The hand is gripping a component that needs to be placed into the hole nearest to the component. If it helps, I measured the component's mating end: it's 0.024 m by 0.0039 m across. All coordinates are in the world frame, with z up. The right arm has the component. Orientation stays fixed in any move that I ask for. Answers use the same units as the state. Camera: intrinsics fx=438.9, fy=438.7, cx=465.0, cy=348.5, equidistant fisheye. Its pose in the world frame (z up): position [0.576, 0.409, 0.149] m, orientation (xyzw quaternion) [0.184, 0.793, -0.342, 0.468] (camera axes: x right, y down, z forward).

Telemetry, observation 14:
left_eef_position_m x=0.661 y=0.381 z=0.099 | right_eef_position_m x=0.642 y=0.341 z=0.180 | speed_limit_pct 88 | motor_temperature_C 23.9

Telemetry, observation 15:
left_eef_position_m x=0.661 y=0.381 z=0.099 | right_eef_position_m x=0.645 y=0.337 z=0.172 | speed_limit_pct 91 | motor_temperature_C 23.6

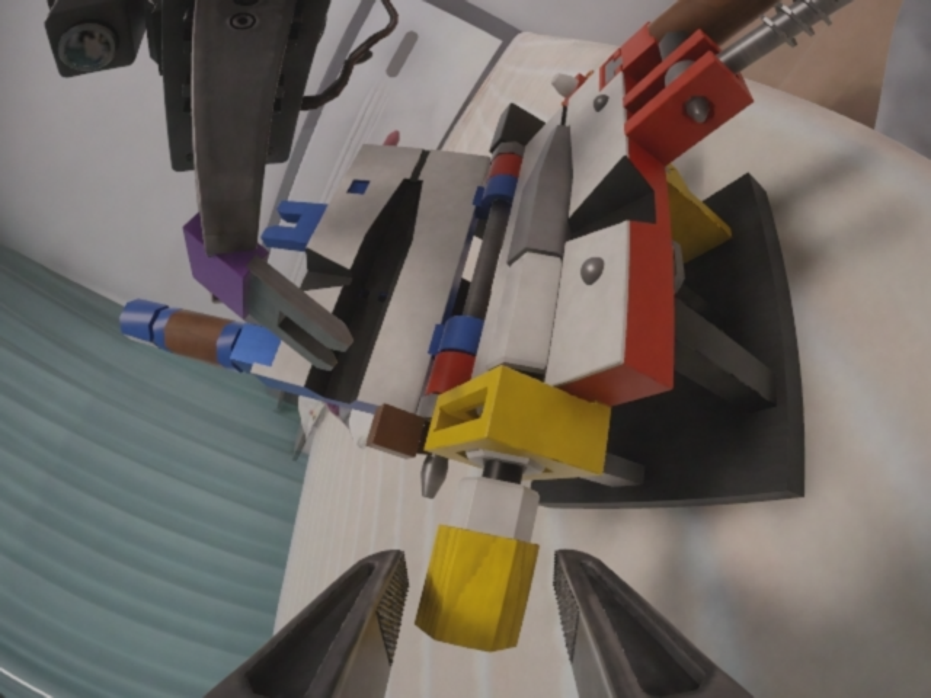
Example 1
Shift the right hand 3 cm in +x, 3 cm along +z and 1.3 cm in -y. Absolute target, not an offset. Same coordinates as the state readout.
x=0.675 y=0.324 z=0.202
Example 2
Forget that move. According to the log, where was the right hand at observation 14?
x=0.642 y=0.341 z=0.180
